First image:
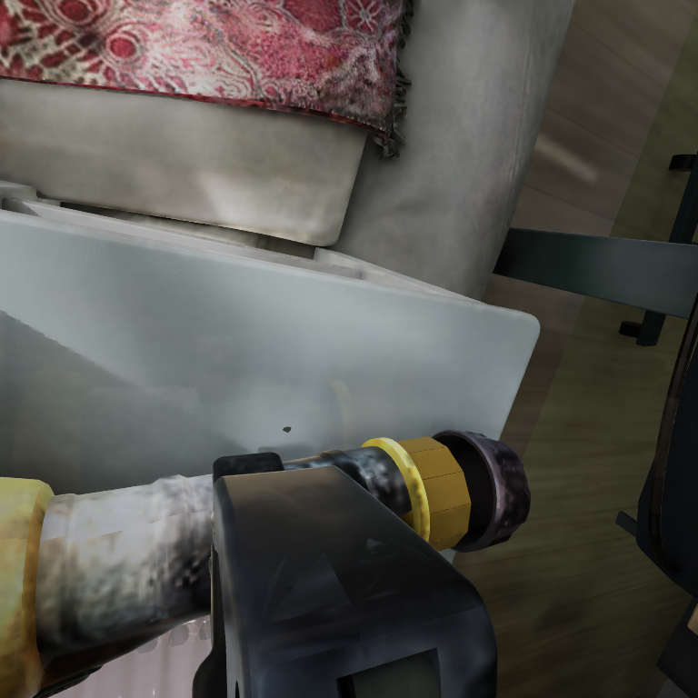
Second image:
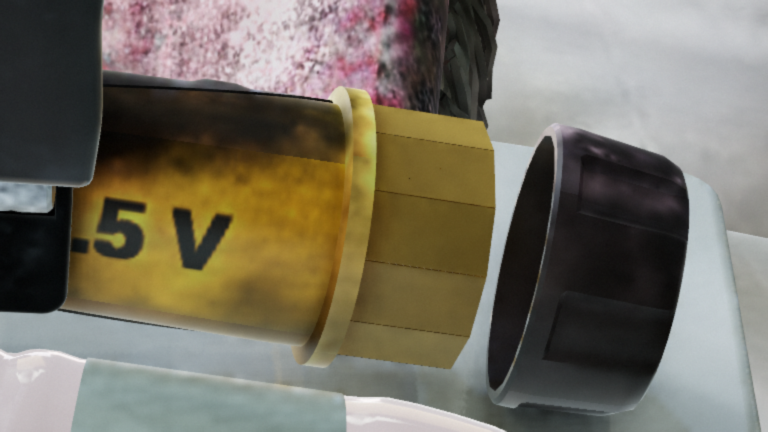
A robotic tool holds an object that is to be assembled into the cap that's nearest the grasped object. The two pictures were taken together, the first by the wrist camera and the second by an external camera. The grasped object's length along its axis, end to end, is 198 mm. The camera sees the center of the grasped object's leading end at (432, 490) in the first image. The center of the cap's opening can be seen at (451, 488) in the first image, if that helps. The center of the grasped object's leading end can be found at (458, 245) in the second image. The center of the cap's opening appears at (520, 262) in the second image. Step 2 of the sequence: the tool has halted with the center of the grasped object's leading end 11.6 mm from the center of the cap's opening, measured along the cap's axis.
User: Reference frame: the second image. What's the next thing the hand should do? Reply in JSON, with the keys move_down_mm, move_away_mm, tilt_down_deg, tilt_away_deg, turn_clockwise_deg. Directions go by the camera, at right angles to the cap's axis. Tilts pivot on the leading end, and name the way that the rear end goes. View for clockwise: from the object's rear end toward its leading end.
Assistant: {"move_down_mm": 0.6, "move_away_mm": 0.1, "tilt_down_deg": -4, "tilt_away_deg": 7, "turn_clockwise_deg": 0}
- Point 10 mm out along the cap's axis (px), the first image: (434, 489)
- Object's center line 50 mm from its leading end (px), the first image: (327, 514)
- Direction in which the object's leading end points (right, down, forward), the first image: [0.88, -0.02, 0.47]
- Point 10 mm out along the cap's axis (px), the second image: (466, 251)
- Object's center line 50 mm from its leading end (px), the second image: (185, 206)
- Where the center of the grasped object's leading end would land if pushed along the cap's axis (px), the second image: (521, 259)
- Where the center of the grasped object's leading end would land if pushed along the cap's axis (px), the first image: (452, 488)
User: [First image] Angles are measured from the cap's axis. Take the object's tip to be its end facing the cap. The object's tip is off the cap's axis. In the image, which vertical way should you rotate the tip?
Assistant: Down
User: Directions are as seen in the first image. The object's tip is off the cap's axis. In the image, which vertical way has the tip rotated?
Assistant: Up
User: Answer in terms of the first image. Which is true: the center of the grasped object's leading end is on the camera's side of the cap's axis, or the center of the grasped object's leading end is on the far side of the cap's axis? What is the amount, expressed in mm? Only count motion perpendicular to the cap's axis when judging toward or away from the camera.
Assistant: Camera's side, 0.6 mm
